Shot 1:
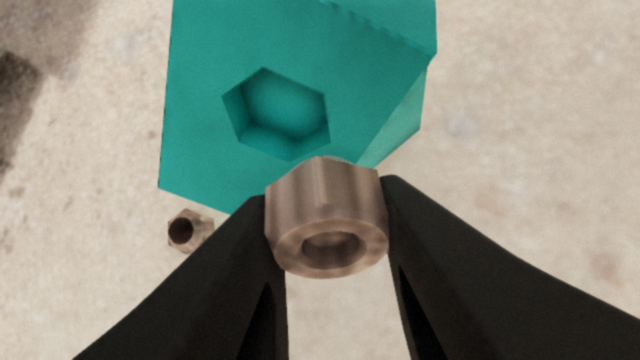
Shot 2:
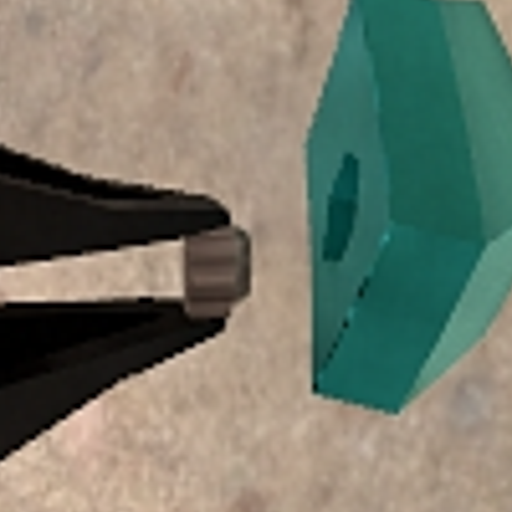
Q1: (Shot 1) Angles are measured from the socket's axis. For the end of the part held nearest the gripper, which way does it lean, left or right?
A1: right

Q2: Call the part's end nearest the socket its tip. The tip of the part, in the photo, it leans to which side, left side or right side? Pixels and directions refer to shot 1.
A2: left

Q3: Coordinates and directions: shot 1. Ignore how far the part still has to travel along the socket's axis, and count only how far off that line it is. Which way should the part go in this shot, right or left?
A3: It should go left.

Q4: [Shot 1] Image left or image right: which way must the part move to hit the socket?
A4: Image left

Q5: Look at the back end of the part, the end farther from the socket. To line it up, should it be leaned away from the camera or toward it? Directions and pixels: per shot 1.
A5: Away

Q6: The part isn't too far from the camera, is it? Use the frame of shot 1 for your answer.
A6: No, it isn't.

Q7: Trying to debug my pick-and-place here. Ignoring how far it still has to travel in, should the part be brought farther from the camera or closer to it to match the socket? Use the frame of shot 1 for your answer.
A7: Farther
